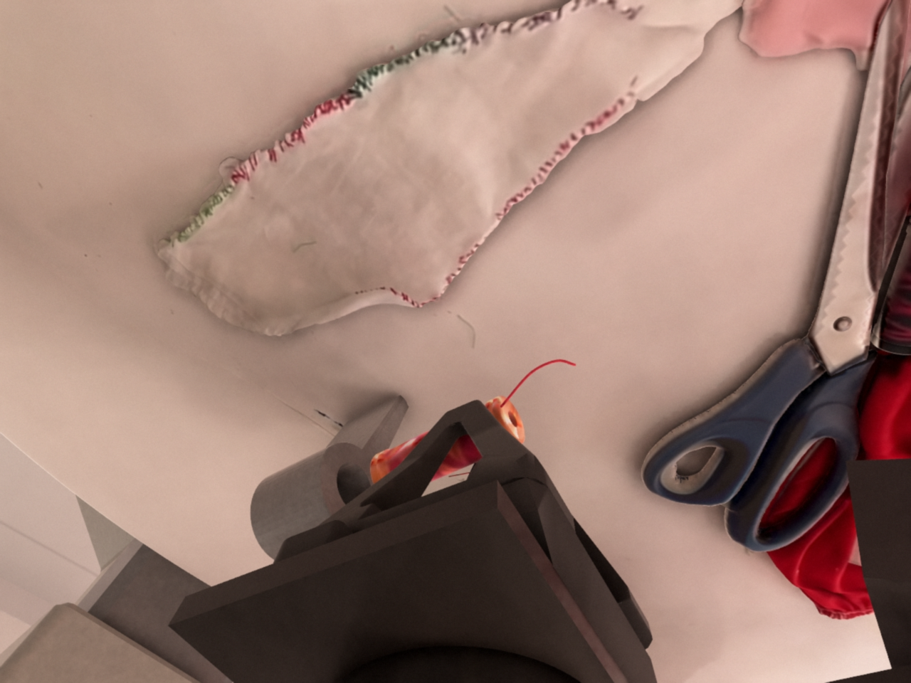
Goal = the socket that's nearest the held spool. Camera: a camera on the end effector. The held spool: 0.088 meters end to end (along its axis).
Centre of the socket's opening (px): (355, 487)
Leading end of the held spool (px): (384, 476)
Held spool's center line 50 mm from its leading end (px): (490, 428)
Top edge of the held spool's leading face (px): (375, 454)
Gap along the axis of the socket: 12 mm
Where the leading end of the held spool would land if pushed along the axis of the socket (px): (361, 487)
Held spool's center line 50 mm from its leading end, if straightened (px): (490, 430)
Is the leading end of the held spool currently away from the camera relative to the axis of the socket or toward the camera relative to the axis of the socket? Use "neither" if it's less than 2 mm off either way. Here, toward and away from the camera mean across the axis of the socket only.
Away
